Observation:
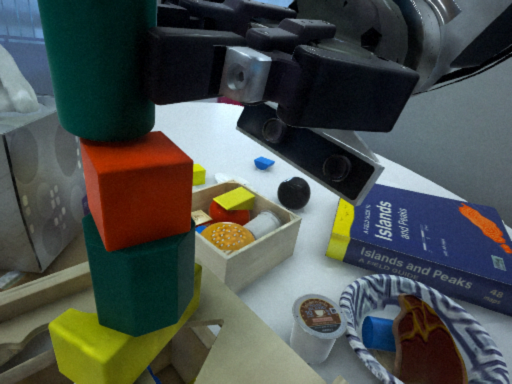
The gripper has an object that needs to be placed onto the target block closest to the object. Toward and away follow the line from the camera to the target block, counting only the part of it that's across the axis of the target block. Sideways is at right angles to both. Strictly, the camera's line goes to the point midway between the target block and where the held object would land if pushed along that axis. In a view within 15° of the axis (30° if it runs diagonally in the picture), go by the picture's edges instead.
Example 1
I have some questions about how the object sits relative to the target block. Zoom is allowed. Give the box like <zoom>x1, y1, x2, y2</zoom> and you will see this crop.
<zoom>0, 0, 270, 270</zoom>
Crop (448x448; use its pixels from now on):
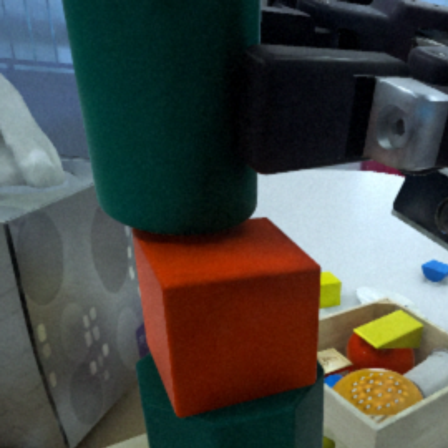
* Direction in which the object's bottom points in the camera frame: [-0.20, 0.79, 0.58]
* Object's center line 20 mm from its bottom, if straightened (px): (173, 102)
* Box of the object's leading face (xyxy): [98, 172, 256, 238]
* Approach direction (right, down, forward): [-0.14, 0.87, 0.47]
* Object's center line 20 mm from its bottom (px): (174, 105)
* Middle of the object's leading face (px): (181, 202)
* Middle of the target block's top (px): (224, 243)
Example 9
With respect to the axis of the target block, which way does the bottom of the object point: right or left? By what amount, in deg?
0°
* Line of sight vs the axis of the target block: 69°
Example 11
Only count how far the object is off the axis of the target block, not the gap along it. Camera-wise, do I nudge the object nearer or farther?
nearer
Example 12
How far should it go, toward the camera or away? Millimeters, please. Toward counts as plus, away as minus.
+15.3 mm
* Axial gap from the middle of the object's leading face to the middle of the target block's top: 3.5 mm
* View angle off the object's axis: 64°
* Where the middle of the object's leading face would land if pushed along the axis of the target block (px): (183, 217)
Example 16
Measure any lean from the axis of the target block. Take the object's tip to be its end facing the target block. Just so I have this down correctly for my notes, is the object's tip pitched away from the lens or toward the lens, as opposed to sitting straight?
Away
